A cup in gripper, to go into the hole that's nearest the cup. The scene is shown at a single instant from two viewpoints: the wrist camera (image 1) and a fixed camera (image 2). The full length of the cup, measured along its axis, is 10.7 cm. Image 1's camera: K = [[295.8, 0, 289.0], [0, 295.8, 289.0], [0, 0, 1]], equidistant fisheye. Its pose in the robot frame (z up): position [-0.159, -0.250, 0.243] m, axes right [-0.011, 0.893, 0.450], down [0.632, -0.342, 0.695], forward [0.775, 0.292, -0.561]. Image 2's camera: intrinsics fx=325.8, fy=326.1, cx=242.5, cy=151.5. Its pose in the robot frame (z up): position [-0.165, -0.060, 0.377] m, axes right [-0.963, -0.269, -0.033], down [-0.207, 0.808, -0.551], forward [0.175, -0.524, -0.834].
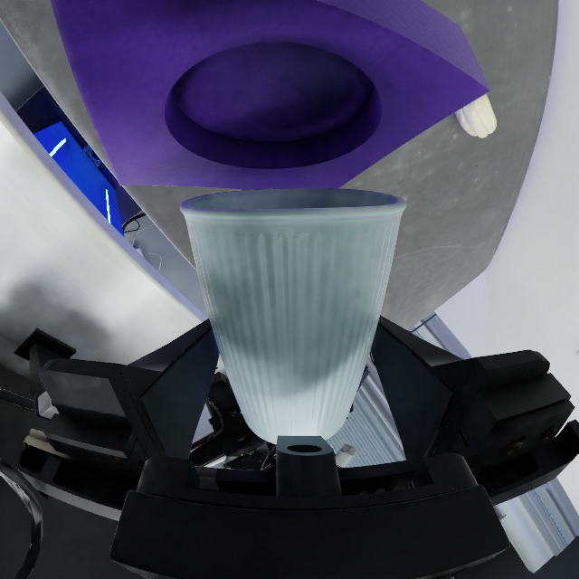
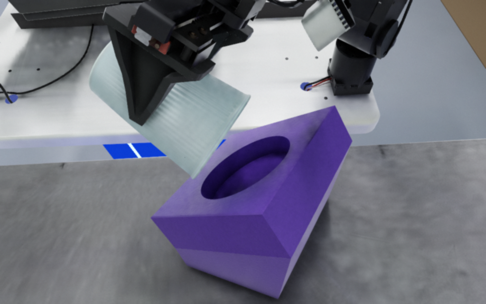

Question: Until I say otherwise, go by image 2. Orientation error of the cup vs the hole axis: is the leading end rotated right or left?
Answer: right
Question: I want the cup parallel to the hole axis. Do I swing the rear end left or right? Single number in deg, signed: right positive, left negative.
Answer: 23
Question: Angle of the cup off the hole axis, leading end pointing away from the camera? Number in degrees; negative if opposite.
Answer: -13
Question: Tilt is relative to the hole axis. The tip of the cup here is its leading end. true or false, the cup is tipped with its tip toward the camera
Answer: true
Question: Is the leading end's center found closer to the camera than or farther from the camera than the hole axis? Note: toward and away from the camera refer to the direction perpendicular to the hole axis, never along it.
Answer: closer
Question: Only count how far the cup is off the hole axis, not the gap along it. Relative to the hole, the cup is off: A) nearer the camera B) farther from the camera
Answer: A
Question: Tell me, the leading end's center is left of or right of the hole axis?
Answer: left
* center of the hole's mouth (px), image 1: [272, 123]
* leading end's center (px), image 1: [291, 193]
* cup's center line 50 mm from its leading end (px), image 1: [293, 313]
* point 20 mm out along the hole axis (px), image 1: [271, 164]
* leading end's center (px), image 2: [222, 137]
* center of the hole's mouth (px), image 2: [244, 164]
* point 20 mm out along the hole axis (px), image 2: [232, 146]
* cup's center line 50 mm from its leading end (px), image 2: [172, 102]
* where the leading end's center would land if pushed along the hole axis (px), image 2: [243, 169]
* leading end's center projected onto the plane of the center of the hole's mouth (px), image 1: [289, 121]
